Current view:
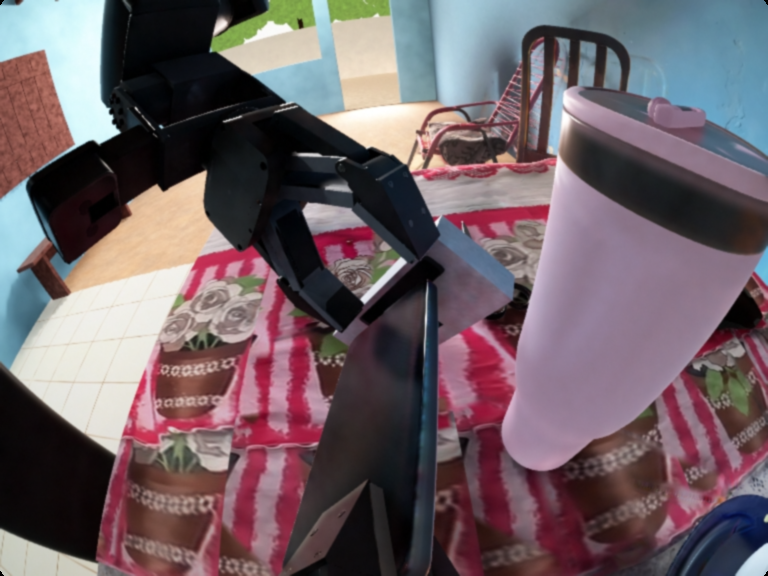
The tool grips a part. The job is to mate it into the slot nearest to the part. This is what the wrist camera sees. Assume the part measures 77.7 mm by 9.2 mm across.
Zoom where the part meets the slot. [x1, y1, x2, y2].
[170, 160, 530, 520]
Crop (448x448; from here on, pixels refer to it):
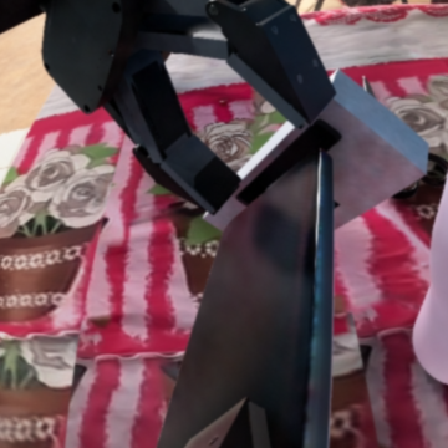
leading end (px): [274, 191]
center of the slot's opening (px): [282, 172]
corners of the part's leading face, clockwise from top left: [228, 221], [315, 146], [327, 156], [239, 229]
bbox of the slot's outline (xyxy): [237, 121, 340, 209]
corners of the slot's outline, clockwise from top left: [237, 196], [315, 121], [340, 140], [257, 209]
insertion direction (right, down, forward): [0.34, -0.67, 0.66]
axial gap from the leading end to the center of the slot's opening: 12 mm
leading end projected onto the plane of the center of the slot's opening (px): [282, 174]
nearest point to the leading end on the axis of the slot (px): [274, 188]
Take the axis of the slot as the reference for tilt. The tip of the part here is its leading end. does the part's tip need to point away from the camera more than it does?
no
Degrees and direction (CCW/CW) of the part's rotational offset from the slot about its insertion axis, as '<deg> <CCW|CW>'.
6.9 CW
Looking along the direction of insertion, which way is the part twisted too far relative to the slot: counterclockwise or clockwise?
clockwise
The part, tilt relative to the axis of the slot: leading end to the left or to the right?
left
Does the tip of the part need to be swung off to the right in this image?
Yes.
